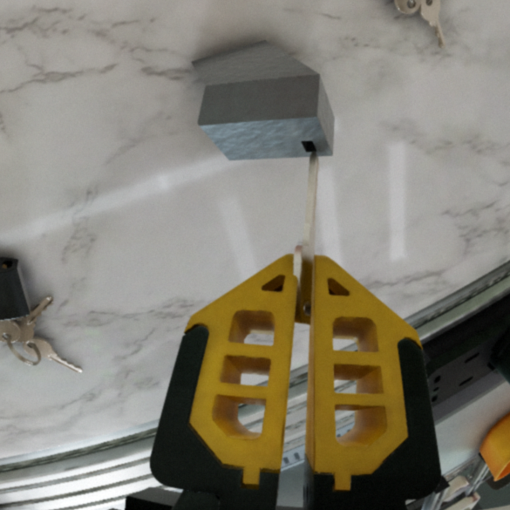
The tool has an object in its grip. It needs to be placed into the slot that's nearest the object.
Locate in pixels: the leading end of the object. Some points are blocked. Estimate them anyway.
(314, 153)

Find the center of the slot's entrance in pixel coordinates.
(309, 146)

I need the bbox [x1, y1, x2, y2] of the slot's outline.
[300, 140, 317, 152]

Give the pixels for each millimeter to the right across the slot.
3.2

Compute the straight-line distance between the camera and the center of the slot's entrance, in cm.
13.4 cm

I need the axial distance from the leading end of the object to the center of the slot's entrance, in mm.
0.9 mm

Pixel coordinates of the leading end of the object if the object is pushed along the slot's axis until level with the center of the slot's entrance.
(315, 150)

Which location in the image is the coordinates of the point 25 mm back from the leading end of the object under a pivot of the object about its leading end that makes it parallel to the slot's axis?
(310, 230)

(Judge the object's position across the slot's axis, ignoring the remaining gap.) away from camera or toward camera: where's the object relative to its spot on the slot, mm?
away from camera, 2.5 mm

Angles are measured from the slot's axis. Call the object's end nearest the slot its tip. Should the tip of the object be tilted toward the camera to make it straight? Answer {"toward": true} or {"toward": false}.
{"toward": false}

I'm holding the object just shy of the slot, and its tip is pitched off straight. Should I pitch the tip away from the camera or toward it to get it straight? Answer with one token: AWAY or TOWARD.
AWAY

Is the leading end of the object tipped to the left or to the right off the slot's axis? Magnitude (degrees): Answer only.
0°
